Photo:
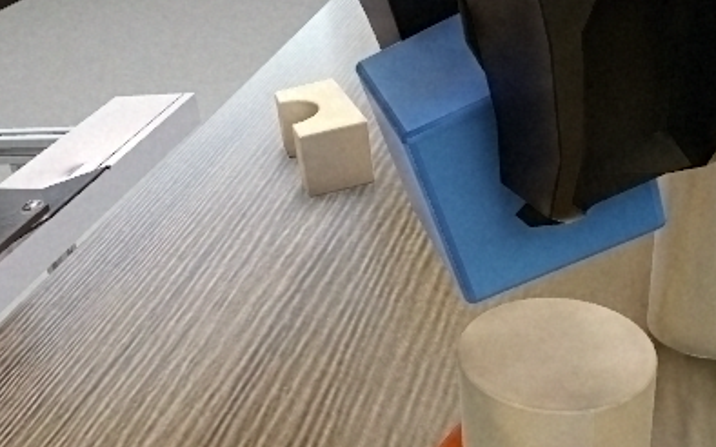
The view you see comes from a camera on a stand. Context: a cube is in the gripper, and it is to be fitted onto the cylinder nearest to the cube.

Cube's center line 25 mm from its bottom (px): (478, 75)

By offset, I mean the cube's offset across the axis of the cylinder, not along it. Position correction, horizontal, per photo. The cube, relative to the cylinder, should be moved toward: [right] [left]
Right

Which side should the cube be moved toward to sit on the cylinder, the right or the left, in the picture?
right

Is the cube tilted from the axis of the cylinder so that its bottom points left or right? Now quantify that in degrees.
Right, 13 deg

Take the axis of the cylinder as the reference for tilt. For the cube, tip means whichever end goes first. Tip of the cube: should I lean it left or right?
Left.
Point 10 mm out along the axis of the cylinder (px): (552, 295)
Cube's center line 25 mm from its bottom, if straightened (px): (521, 57)

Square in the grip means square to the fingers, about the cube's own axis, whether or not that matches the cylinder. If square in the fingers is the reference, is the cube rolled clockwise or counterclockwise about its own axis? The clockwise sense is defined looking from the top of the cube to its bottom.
Clockwise

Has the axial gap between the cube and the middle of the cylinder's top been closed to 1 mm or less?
No
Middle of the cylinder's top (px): (552, 347)

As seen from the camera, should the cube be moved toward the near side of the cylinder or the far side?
near

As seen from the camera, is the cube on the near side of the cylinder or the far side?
far
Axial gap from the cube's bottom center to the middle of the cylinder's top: 2.12 cm
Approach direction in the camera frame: [0.21, 0.86, 0.47]

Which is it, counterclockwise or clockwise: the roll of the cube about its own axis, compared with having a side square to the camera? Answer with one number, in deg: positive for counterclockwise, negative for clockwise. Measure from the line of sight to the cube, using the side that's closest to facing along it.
+12
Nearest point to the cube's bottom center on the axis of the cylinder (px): (551, 231)

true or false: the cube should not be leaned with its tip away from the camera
true

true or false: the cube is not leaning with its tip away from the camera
false
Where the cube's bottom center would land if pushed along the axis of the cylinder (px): (528, 330)
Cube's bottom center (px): (525, 217)
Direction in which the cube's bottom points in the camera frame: [0.44, 0.76, 0.47]
